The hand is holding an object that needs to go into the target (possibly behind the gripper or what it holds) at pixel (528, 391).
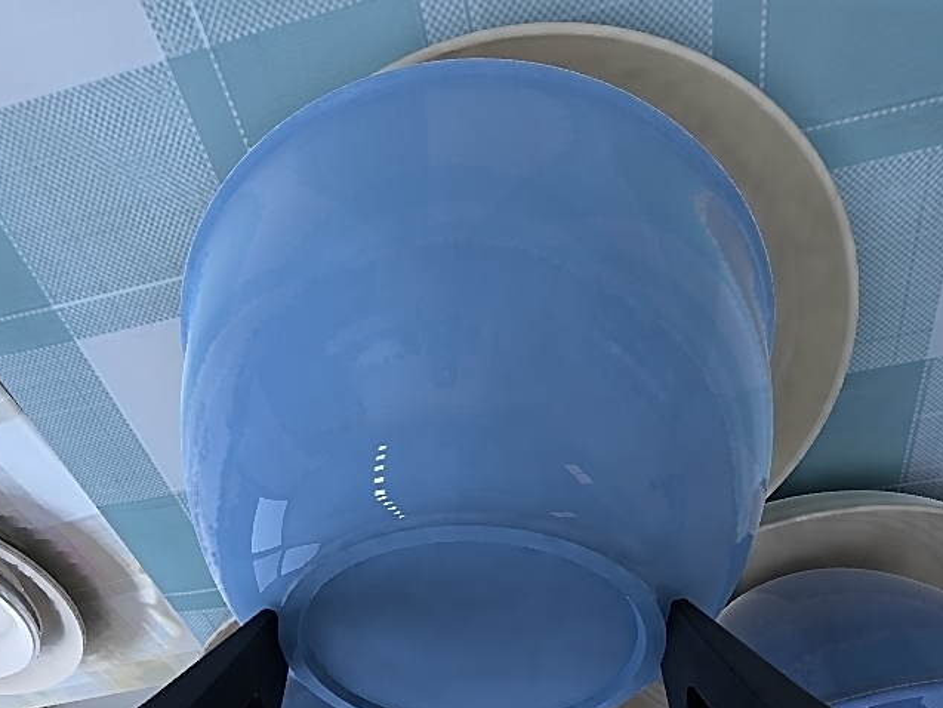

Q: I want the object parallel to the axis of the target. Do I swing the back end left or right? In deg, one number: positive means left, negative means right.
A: -1
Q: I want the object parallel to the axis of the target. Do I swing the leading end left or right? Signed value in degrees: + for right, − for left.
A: -1
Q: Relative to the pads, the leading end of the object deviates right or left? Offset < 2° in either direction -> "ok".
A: ok
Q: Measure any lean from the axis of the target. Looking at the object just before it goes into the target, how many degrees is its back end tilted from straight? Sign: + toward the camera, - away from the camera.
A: -5°
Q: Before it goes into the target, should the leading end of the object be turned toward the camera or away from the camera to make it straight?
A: away
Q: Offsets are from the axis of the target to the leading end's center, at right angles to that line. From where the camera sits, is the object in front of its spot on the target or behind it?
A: in front
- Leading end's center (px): (471, 387)
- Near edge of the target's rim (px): (510, 36)
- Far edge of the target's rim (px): (539, 593)
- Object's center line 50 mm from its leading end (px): (470, 508)
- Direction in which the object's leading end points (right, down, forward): [0.03, -0.62, 0.78]
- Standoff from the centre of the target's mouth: 11.7 mm
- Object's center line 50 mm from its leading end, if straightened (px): (471, 494)
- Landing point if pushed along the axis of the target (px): (471, 369)
